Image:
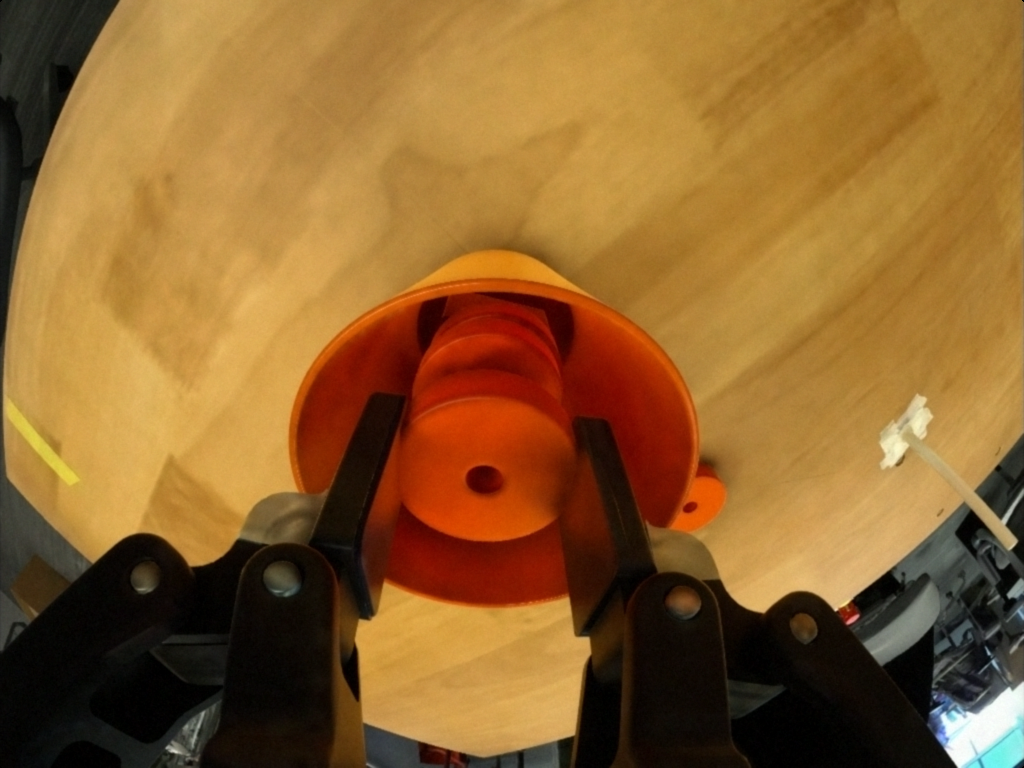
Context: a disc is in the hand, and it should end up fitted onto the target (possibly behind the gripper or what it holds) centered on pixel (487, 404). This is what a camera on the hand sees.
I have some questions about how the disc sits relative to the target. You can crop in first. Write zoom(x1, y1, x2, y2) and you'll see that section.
zoom(330, 320, 660, 650)
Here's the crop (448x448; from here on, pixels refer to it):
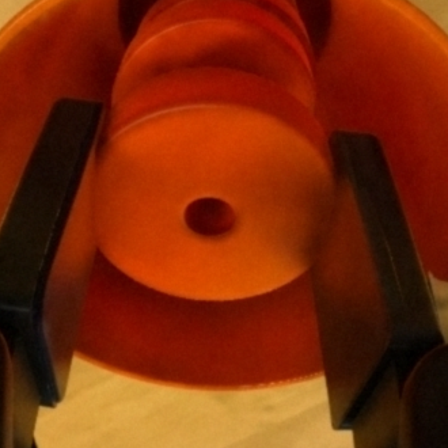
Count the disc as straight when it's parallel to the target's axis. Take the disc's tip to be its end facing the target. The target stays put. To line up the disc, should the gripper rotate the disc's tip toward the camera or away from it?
Rotate the tip 2° away from the camera.
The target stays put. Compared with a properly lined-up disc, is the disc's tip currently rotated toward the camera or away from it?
The tip is rotated 2° toward the camera.
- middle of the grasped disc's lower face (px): (211, 173)
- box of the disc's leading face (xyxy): [92, 65, 331, 257]
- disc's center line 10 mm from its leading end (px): (209, 217)
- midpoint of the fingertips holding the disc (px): (213, 161)
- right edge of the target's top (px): (317, 119)
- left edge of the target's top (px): (109, 110)
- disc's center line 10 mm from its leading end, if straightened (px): (209, 215)
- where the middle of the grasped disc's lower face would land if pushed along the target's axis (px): (213, 114)
